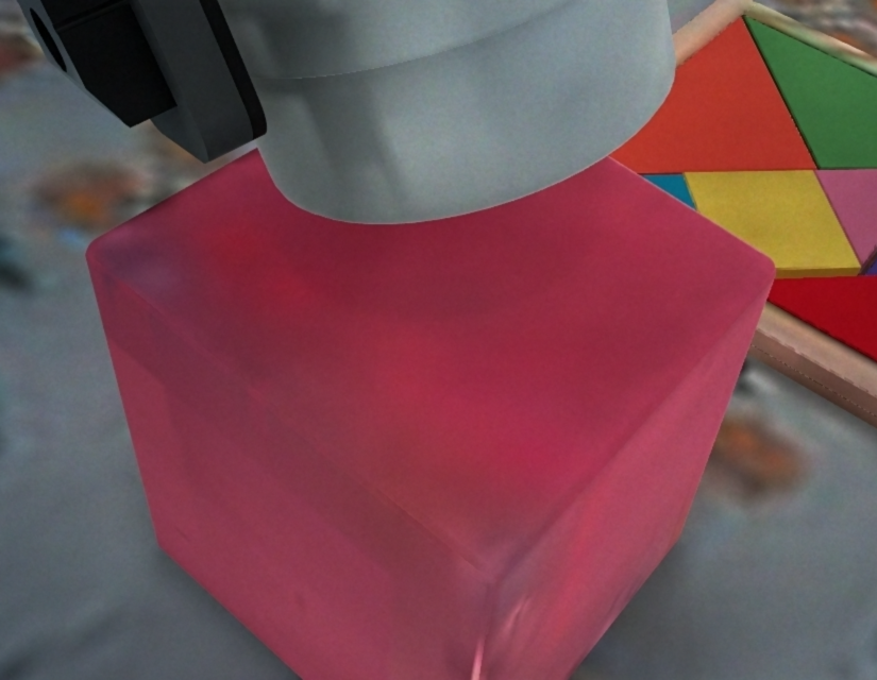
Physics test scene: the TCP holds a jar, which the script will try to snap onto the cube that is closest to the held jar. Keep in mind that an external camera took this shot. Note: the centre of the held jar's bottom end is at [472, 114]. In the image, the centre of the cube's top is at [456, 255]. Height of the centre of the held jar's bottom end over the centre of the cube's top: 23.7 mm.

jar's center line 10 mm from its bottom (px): [447, 36]

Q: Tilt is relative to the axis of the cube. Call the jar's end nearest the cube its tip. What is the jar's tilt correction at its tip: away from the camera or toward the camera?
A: The tip needs 13° away from the camera.
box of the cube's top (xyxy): [68, 43, 808, 583]

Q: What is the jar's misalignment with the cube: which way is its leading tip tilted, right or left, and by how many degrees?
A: Right, 22 degrees

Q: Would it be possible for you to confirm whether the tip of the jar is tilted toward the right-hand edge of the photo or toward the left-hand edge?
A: It is tilted toward the right-hand edge.
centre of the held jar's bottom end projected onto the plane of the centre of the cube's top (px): [459, 255]
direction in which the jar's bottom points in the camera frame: [0.25, 0.79, 0.56]
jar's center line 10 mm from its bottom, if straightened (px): [479, 43]
